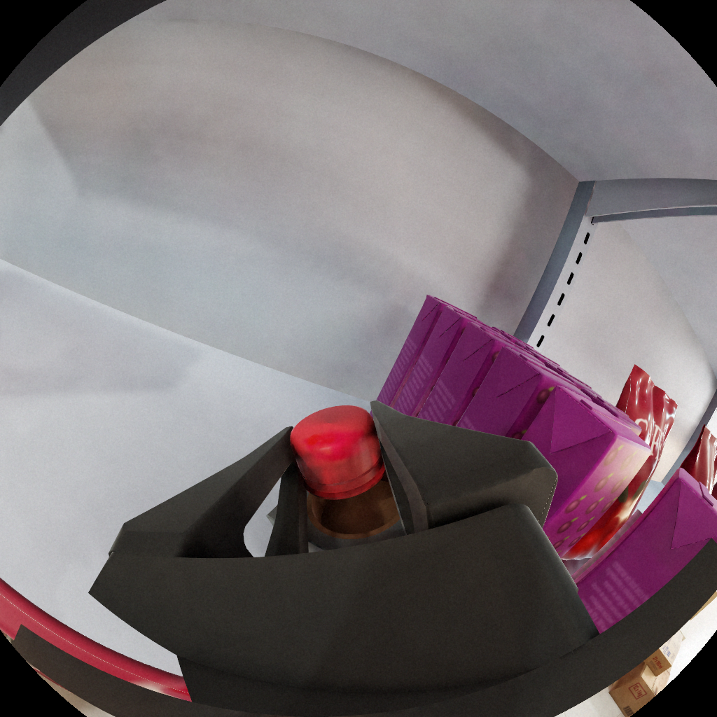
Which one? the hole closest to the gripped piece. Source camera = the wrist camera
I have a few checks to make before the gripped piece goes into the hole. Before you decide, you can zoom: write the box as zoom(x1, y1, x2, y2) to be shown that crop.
zoom(250, 390, 460, 600)
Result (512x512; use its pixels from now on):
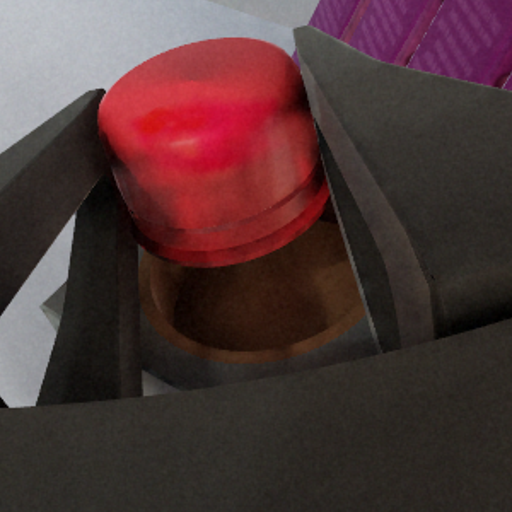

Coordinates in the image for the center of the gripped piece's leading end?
(231, 195)

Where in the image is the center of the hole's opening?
(264, 254)

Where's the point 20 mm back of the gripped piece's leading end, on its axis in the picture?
(195, 86)

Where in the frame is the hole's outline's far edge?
(238, 182)

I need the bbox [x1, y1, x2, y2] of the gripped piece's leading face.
[129, 134, 337, 269]

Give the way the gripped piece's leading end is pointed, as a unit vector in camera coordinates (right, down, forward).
[0.23, 0.93, 0.29]

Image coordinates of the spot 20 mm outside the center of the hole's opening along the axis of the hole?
(233, 165)

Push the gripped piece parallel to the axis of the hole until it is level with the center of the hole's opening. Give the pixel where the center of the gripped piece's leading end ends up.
(251, 248)

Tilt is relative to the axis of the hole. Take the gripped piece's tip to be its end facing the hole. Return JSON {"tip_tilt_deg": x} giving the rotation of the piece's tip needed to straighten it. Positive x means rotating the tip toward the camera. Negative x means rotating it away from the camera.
{"tip_tilt_deg": -5}

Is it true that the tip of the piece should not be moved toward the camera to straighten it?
Yes

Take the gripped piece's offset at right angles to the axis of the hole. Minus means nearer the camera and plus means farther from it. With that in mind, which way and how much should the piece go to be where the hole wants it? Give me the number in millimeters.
-2.2 mm
